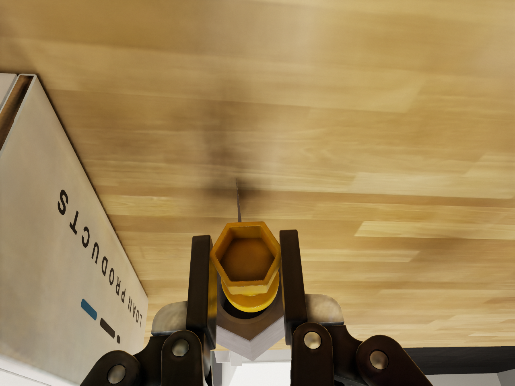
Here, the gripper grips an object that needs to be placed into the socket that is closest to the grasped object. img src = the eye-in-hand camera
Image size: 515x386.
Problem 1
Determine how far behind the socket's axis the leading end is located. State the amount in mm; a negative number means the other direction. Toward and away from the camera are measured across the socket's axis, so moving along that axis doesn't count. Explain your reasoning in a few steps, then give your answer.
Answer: Leading end at [251, 284], socket at [245, 291]
Gap along the axis ≈ 4.9 mm
Pushed straight in, it lands at [251, 287]
Its miss has a component of 2.8 px away from the viewer
Scale that way ≈ 1.78 px/mm
Offset = 2.8 / 1.78 = 1.6 mm
Answer: 1.6

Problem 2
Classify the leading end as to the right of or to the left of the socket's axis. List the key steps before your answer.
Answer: Leading end at [251, 284], socket at [245, 291]
Gap along the axis ≈ 4.9 mm
Pushed straight in, it lands at [251, 287]
Its miss has a component of 6.2 px to the right
Scale that way ≈ 1.83 px/mm
Offset = 6.2 / 1.83 = 3.4 mm
Answer: Right

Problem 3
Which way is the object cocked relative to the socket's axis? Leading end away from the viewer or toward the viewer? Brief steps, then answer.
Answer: Leading end at [251, 284]
50 mm back along its center line: [247, 262]
If it were straight, that would be at [247, 242]
The difference has a component of 18.6 px toward the viewer
At about 2.2 px/mm, that's 18.6 / 2.2 = 8.5 mm
Its rear end leans asin(8.5 / 50) = 10° that way, so its leading end points away from the viewer
Answer: Away
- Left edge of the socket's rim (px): [218, 294]
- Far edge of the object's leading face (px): [248, 258]
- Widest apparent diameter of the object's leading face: 55 px
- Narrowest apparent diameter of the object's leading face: 53 px
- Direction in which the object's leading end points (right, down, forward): [0.01, 0.41, 0.91]
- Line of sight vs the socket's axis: 19°
